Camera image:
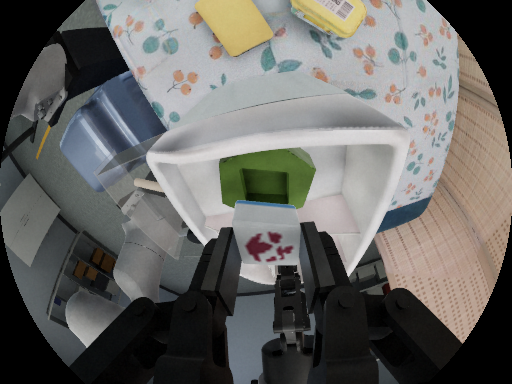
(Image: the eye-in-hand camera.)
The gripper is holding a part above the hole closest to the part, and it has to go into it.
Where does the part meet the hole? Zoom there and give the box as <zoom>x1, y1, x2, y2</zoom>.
<zoom>200, 120, 350, 270</zoom>
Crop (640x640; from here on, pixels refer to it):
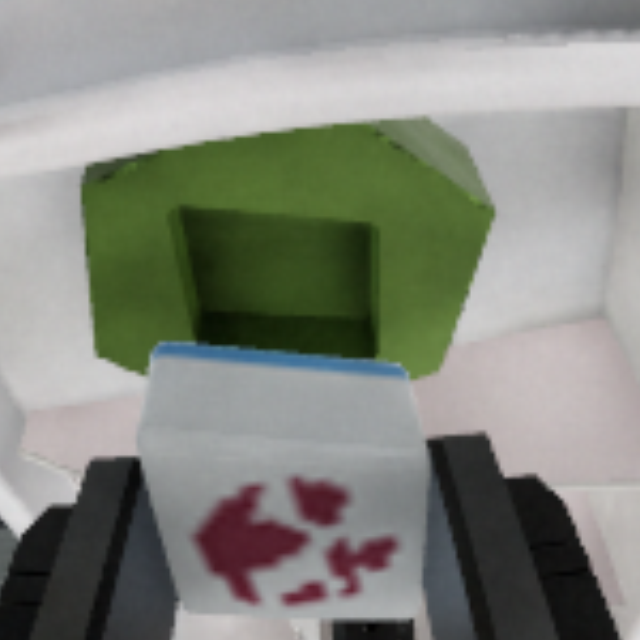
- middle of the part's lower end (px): (289, 438)
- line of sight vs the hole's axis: 42°
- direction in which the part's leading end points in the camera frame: [0.02, -0.52, 0.86]
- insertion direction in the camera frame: [0.00, -0.68, 0.73]
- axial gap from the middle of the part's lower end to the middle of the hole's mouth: 3.2 cm
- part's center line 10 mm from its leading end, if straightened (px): (293, 503)
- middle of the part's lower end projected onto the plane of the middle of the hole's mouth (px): (280, 276)

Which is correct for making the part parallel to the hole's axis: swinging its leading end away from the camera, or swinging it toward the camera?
toward

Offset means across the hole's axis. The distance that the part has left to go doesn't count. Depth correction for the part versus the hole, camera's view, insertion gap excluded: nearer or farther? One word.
farther

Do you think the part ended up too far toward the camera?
Yes
